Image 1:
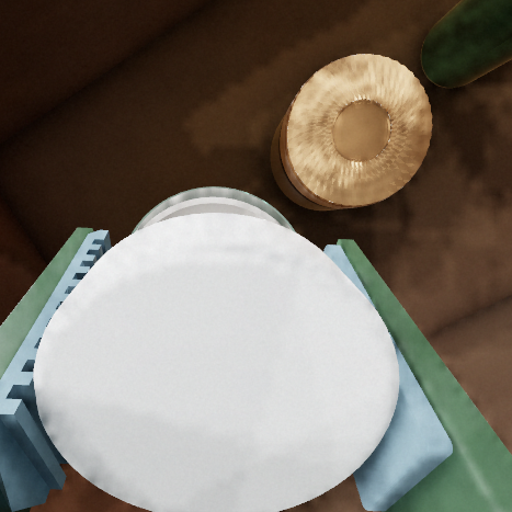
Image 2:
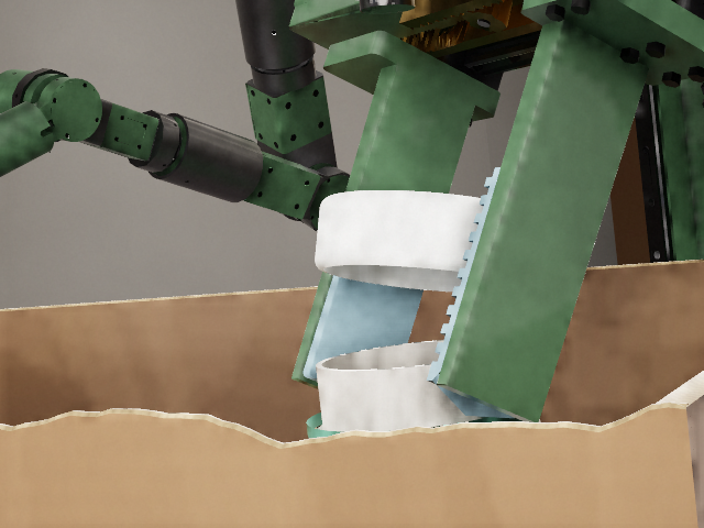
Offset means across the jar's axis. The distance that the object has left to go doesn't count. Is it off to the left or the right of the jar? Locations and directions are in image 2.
right
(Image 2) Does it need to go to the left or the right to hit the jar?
left
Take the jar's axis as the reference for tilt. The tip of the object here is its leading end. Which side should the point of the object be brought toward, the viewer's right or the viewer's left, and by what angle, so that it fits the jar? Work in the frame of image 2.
The viewer's right, 11.7°
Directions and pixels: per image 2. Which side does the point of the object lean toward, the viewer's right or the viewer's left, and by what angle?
The viewer's left, 11.7°
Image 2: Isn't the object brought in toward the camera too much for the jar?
No
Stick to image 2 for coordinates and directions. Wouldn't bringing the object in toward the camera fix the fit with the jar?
Yes
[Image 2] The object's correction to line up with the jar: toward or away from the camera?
Toward
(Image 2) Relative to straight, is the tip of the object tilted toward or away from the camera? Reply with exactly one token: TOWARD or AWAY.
TOWARD
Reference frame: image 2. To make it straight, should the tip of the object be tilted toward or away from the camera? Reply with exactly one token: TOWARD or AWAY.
AWAY
